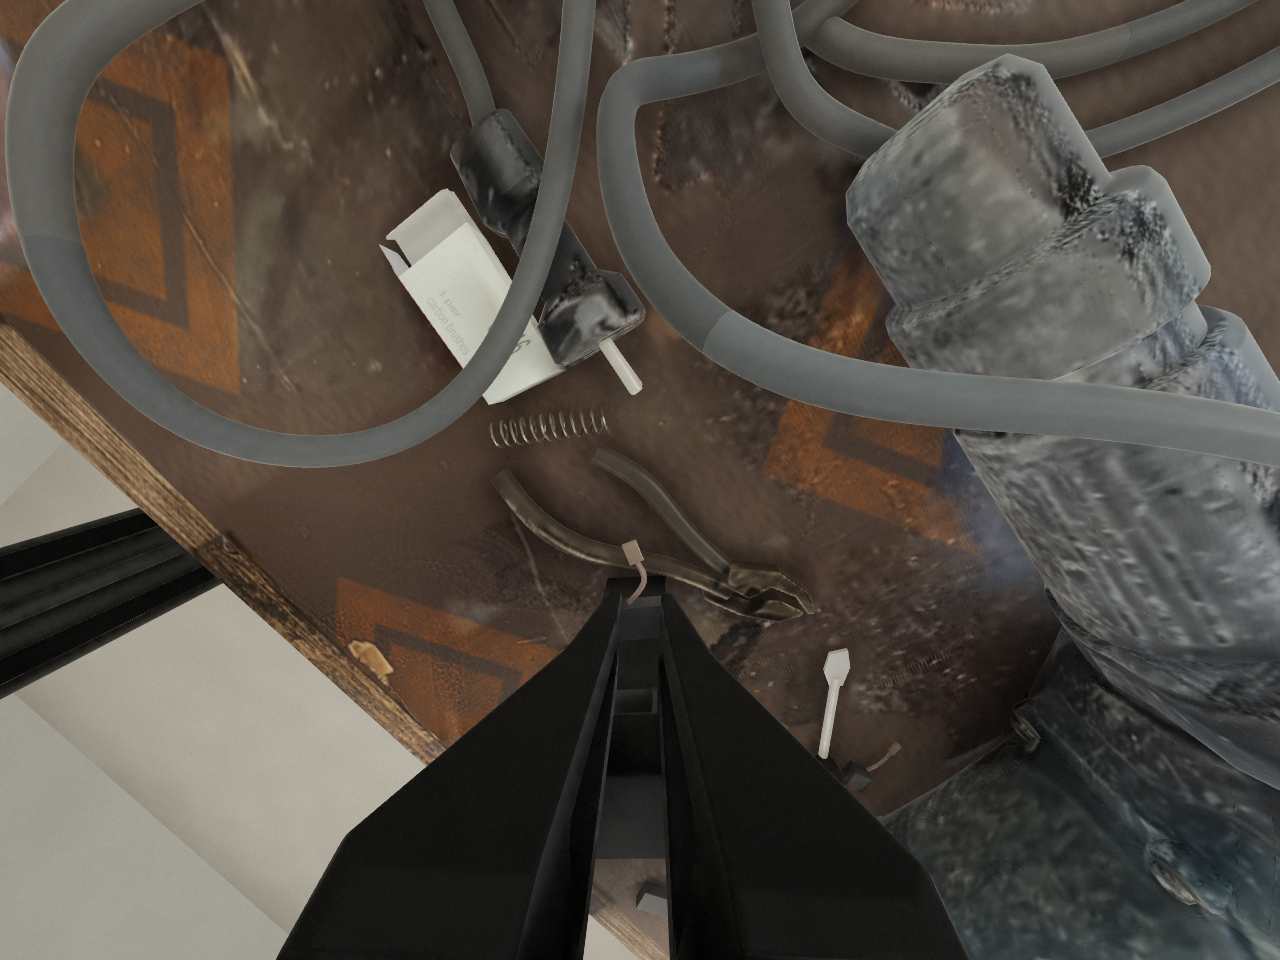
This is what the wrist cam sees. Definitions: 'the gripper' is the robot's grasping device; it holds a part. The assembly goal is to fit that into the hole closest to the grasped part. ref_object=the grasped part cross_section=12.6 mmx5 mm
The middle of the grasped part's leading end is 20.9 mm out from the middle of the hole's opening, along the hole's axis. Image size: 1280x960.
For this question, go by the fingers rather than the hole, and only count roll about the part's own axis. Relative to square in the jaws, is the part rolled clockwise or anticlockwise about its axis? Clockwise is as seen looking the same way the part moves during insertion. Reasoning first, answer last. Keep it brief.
Across its leading end, its midline runs from (617, 636) to (661, 632)
Square in the fingers, that would run from (617, 633) to (661, 634)
So it's rolled about 10° anticlockwise
Answer: Anticlockwise
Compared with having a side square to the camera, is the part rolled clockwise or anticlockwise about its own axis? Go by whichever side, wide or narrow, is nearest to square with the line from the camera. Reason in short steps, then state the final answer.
Across its leading end, its midline runs from (617, 636) to (661, 632)
Square to the camera, that would run from (617, 634) to (661, 634)
So it's rolled about 9° anticlockwise
Answer: Anticlockwise
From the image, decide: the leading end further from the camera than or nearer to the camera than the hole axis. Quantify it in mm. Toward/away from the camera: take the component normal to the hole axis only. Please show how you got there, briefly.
Leading end at (639, 634), hole at (625, 700)
Gap along the axis ≈ 20.9 mm
Pushed straight in, it lands at (646, 695)
Its miss has a component of 2.5 px further from the camera
Scale that way ≈ 2.75 px/mm
Offset = 2.5 / 2.75 = 0.9 mm
Answer: 0.9 mm further
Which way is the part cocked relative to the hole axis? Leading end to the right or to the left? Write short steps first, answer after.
Leading end at (639, 634)
20 mm back along its center line: (640, 569)
If it were straight, that would be at (632, 569)
The difference has a component of 7.8 px to the right
At about 3.82 px/mm, that's 7.8 / 3.82 = 2.0 mm
Its rear end leans asin(2.0 / 20) = 6° that way, so its leading end points to the left
Answer: Left
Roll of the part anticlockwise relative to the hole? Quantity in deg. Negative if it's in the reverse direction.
12
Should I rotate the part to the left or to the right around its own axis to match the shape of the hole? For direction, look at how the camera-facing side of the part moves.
Left
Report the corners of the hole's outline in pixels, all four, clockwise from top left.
(600, 690), (652, 688), (652, 711), (595, 713)
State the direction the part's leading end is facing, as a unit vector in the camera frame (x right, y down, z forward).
[-0.01, 0.96, 0.28]
